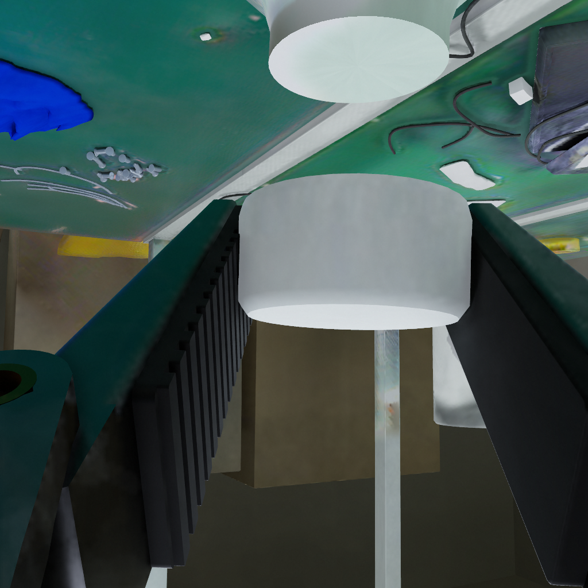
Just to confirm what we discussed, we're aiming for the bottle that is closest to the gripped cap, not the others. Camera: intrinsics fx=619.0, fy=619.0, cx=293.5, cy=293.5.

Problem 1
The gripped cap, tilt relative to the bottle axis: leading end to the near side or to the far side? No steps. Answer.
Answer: far side
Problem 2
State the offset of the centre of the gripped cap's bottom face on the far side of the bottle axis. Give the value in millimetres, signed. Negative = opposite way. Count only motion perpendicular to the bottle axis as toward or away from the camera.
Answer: -3.7
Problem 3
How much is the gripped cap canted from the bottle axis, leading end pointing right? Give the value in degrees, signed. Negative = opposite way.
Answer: +1.2
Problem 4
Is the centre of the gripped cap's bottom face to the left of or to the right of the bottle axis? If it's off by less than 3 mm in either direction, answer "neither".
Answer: neither
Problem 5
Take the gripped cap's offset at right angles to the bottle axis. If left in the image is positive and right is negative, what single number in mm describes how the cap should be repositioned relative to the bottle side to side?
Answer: -0.7 mm
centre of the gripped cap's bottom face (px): (353, 212)
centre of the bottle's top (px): (357, 65)
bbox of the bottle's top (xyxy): [269, 16, 448, 102]
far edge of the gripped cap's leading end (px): (353, 239)
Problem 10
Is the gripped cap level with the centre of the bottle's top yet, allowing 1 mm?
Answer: no
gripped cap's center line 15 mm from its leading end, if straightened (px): (353, 306)
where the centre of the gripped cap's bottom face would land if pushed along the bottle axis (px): (353, 55)
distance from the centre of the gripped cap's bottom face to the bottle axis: 3.8 mm
